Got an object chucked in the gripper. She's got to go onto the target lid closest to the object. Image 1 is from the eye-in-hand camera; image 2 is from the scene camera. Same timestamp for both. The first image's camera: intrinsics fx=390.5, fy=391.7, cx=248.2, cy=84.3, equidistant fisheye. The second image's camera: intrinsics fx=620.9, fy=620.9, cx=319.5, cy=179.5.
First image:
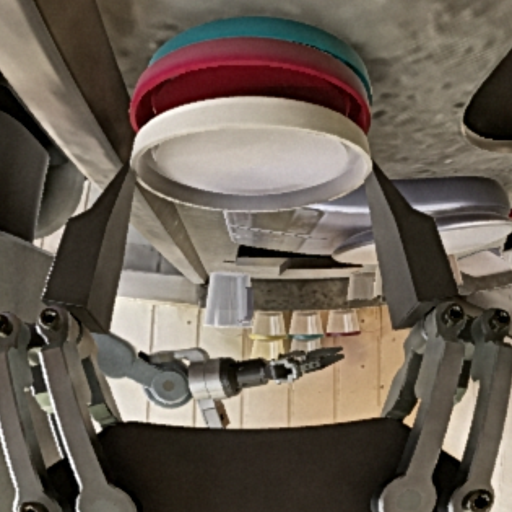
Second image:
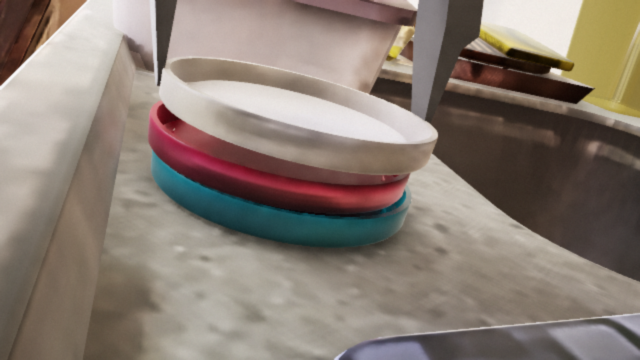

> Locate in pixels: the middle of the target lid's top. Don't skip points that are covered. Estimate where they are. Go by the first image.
[250, 133]
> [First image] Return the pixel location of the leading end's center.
[251, 156]
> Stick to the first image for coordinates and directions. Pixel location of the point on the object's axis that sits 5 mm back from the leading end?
[251, 170]
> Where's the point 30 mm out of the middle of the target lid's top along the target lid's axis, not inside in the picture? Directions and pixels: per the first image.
[247, 220]
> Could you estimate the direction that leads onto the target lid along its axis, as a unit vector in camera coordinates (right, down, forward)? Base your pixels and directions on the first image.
[0.03, -0.84, 0.55]
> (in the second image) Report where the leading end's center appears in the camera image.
[296, 124]
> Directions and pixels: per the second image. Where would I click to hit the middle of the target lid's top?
[284, 133]
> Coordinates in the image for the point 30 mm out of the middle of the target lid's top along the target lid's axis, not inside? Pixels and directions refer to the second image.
[306, 37]
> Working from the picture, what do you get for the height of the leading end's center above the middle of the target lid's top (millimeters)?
5.4
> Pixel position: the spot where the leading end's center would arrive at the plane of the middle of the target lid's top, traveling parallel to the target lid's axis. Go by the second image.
[292, 141]
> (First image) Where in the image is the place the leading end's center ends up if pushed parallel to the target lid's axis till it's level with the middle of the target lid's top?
[251, 142]
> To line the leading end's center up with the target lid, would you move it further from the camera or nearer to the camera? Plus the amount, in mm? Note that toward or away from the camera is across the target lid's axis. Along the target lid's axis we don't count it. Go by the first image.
7.6 mm nearer
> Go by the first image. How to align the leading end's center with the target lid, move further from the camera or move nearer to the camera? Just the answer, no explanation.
Nearer
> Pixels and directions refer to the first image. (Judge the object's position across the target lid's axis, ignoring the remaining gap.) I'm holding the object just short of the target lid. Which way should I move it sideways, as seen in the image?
Left.
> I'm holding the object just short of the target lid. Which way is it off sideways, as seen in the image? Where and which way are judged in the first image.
Right.
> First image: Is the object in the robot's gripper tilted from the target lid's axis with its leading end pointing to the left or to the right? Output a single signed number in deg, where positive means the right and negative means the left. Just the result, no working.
-1
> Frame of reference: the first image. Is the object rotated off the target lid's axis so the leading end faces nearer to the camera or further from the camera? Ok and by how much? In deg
1° further
